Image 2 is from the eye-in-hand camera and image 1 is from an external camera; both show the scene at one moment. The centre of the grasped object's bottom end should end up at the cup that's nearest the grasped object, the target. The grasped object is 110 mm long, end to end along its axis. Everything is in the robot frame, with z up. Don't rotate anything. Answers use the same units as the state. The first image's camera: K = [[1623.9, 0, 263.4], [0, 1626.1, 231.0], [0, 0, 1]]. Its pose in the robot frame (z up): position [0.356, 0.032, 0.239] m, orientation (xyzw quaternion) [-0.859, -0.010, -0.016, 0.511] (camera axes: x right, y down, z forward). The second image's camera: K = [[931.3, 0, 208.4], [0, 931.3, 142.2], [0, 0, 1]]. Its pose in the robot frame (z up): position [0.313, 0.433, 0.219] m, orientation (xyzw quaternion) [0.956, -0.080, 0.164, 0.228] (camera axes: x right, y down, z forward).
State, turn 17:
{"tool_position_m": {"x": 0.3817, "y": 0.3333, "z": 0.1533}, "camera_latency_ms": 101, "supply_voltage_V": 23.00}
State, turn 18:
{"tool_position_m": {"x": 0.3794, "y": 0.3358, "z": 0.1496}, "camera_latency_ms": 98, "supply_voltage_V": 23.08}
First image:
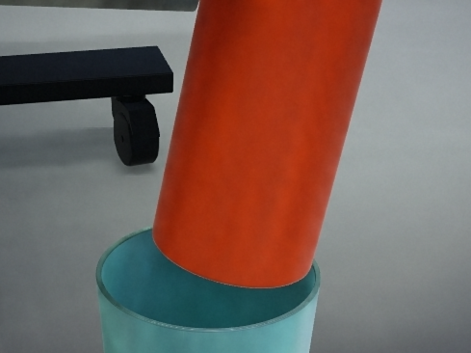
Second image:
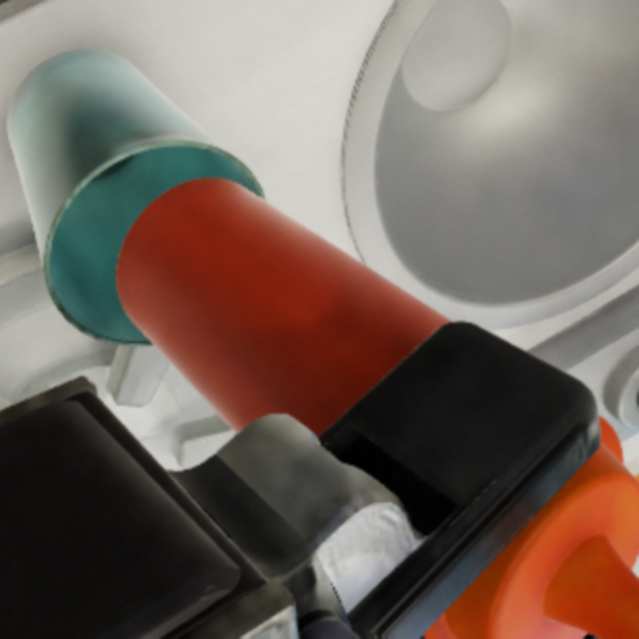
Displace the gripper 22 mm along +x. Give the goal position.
{"x": 0.4014, "y": 0.3358, "z": 0.1496}
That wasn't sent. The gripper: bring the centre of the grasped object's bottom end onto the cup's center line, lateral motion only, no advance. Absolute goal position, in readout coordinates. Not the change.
{"x": 0.3748, "y": 0.3359, "z": 0.1496}
